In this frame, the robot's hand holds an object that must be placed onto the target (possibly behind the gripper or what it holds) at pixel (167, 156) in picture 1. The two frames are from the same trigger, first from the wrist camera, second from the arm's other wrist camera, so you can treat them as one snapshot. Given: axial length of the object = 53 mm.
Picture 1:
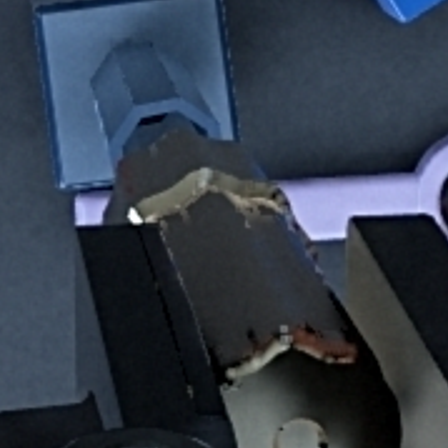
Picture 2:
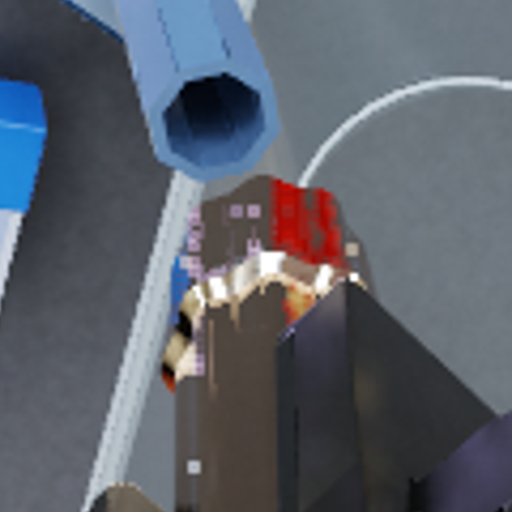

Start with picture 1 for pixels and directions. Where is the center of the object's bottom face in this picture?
(187, 211)
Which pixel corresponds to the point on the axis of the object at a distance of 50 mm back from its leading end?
(291, 426)
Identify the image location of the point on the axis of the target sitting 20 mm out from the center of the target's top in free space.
(183, 192)
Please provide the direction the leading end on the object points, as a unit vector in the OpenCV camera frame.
[-0.01, -0.15, 0.99]
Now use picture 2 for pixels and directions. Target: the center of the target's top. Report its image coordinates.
(214, 121)
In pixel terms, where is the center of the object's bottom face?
(269, 264)
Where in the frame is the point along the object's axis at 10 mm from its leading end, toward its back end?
(274, 321)
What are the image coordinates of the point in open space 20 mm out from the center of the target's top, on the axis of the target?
(248, 217)
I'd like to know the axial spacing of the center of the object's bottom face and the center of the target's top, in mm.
29.2 mm
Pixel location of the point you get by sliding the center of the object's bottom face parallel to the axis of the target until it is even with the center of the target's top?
(218, 118)
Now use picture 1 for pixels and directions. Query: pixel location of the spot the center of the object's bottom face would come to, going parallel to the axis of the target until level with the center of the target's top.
(164, 156)
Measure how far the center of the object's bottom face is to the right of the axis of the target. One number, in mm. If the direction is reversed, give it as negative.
-0.4
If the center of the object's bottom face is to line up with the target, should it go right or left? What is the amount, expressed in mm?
Right, 0.4 mm
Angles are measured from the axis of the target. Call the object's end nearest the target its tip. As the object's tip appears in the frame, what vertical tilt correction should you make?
Tip tilted down
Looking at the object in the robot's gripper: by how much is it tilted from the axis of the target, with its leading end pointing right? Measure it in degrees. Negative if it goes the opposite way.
-4
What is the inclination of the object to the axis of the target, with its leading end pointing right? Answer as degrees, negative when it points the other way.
-4
